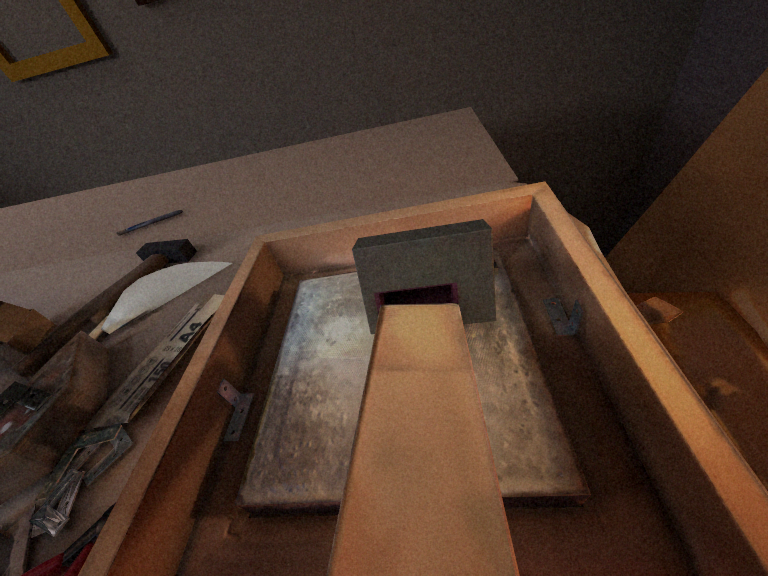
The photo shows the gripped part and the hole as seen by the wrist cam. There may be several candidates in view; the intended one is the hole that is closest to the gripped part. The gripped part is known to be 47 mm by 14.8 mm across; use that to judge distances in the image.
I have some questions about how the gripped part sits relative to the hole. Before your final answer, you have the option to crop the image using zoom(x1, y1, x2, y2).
zoom(300, 196, 680, 576)
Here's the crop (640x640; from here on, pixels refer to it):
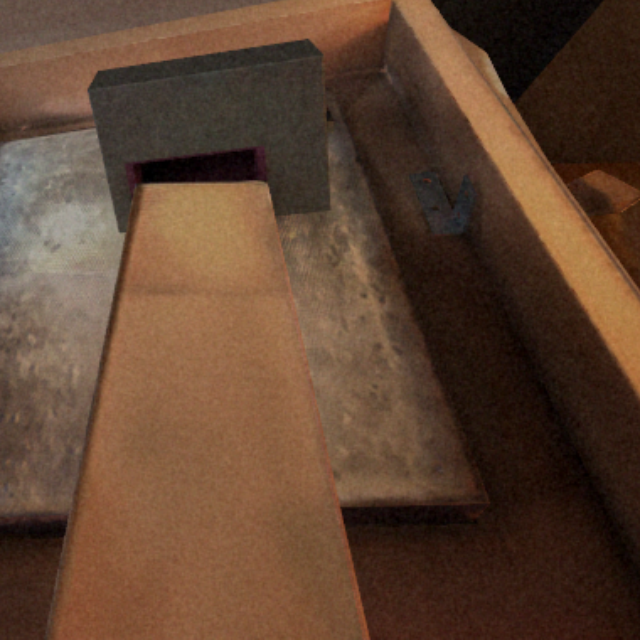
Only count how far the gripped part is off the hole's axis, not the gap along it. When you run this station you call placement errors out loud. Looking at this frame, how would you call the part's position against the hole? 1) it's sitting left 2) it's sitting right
2
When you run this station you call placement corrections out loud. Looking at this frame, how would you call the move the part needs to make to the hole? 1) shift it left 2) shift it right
1
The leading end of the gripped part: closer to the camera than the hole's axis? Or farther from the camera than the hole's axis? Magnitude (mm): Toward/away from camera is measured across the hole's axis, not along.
2.1 mm farther
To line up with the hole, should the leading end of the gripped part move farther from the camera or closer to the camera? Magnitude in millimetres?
2.1 mm closer
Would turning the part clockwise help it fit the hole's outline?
No.
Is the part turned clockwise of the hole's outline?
Yes.
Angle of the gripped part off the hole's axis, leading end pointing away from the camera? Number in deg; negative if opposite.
-1
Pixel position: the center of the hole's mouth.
(196, 174)
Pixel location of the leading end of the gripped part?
(200, 198)
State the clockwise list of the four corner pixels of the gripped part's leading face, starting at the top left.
(135, 181), (266, 179), (265, 215), (138, 216)
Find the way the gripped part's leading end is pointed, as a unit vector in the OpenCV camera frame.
[0.08, -0.41, 0.91]
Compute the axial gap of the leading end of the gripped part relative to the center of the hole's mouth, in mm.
15.4
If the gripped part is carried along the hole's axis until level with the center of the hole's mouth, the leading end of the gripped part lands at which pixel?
(200, 179)
